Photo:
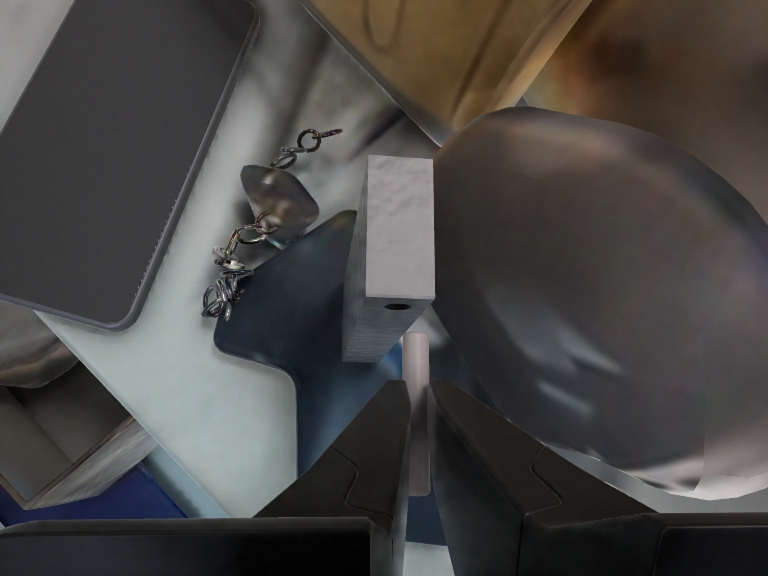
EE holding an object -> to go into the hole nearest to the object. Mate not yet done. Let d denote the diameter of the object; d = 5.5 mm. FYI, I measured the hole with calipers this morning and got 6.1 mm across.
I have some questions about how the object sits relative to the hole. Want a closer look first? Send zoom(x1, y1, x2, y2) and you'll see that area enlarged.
zoom(290, 220, 530, 460)
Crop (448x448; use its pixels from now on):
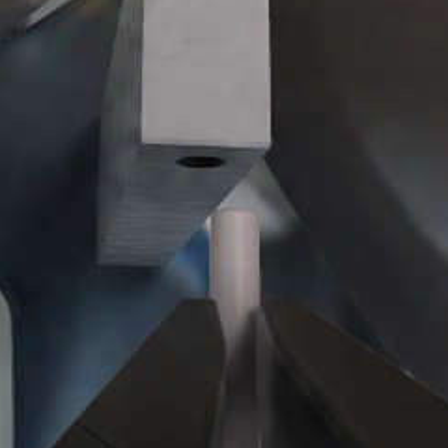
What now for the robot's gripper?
Tilt the object's rear end 4° toward the viewer, pivoting on its leading end. Move the object 4 mm to the left and 2 mm away from the viewer. Then slide it straight in.
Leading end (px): (234, 209)
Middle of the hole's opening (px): (201, 162)
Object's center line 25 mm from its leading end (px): (235, 437)
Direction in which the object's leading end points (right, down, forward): [0.01, -0.98, 0.19]
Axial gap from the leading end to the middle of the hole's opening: 6 mm
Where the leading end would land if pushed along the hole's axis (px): (234, 157)
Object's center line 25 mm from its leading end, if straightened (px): (235, 438)
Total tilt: 4°
